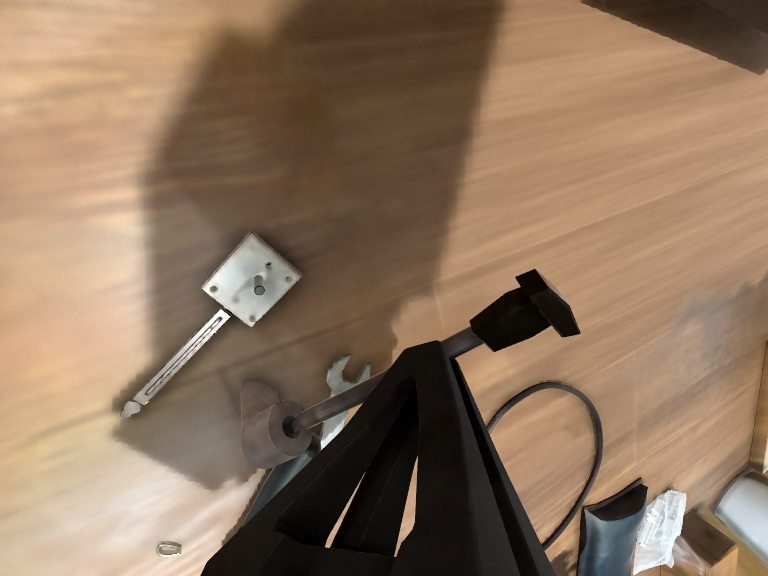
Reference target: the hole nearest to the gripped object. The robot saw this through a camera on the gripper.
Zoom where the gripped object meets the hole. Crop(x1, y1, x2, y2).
crop(260, 380, 360, 480)
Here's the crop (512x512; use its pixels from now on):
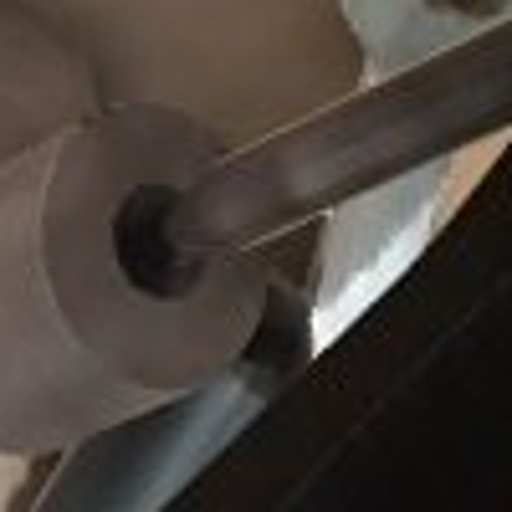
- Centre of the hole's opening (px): (161, 240)
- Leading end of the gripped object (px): (177, 231)
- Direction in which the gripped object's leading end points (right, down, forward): [-0.80, 0.49, 0.33]
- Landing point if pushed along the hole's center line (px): (160, 240)

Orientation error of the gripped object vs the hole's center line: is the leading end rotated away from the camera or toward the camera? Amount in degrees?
Toward, 6°

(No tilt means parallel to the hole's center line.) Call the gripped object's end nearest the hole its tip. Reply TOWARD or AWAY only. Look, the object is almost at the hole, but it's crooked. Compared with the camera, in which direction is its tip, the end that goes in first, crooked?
TOWARD
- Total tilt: 6°
